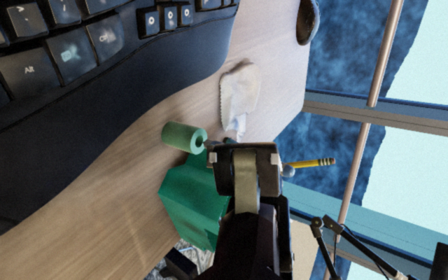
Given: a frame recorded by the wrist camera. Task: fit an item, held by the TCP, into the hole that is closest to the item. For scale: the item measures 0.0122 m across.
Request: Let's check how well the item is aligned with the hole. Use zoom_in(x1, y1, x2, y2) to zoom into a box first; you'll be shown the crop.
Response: zoom_in(150, 100, 250, 200)
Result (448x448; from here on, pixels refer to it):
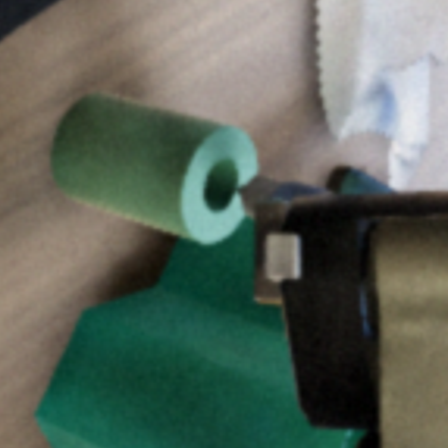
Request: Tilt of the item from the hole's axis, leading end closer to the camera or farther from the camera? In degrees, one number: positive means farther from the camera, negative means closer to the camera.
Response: 11
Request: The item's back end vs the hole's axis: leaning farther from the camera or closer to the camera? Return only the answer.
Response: closer
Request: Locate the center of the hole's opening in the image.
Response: (221, 185)
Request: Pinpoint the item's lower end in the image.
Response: (239, 189)
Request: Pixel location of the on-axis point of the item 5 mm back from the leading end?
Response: (253, 194)
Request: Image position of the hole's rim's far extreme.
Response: (236, 190)
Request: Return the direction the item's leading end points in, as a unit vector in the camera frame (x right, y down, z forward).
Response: [-0.72, -0.22, 0.66]
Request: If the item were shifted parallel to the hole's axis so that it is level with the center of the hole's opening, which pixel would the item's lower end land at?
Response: (217, 183)
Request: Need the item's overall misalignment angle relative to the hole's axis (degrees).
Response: 11
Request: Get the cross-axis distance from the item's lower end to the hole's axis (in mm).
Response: 2
